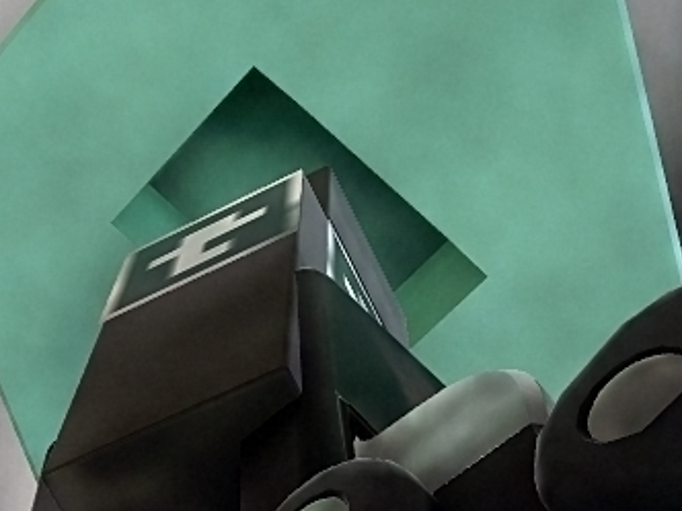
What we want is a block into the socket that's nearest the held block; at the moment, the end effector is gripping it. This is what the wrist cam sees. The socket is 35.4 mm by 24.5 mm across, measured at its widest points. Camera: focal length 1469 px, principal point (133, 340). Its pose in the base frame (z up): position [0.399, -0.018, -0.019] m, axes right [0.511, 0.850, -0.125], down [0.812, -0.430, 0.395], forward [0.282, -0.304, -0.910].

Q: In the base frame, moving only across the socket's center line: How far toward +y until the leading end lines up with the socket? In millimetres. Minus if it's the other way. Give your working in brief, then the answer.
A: Move to the right ≈ 0.8 mm, along [0.54, 0.84, 0.00]
Move away from the viewer ≈ -2.6 mm, along [0.84, -0.54, 0.00]
y: 0.8 × 0.84 + -2.6 × -0.54 = 2.1 mm
Answer: 2.1

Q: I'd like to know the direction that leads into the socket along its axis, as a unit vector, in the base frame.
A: [0.00, 0.00, -1.00]

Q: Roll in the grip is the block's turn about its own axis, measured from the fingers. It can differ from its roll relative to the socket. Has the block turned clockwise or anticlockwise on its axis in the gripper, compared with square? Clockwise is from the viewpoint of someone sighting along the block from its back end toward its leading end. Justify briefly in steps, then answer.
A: Across its leading end, its midline runs from (210, 315) to (368, 243)
Square in the fingers, that would run from (222, 331) to (356, 225)
So it's rolled about 14° clockwise
Answer: clockwise

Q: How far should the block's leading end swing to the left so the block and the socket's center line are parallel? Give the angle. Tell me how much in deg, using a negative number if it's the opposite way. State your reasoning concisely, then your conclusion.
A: Leading end at (288, 279)
30 mm back along its center line: (278, 387)
If it were straight, that would be at (278, 395)
The difference has a component of 0.8 px to the left
At about 10.87 px/mm, that's 0.8 / 10.87 = 0.1 mm
Its back end leans asin(0.1 / 30) = 0° that way
Answer: 0

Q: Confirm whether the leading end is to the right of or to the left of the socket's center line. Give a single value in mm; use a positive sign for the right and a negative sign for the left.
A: -0.8

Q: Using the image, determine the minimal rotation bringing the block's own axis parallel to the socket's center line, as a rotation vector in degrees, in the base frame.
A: [1, 1, 0]

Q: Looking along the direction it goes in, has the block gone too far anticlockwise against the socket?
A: No

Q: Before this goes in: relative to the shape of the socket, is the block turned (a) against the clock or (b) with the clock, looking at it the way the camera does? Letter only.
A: b

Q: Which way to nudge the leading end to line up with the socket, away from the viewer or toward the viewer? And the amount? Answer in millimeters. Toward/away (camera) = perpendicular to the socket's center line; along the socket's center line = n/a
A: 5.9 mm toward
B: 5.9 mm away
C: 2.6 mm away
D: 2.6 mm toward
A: D

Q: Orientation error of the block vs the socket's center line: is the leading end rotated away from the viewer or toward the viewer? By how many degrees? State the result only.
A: 2 degrees away

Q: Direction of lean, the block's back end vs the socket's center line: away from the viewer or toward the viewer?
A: toward
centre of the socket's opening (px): (297, 249)
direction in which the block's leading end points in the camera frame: [0.13, -0.37, 0.92]
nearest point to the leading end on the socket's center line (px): (296, 258)
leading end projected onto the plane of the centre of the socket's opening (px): (289, 270)
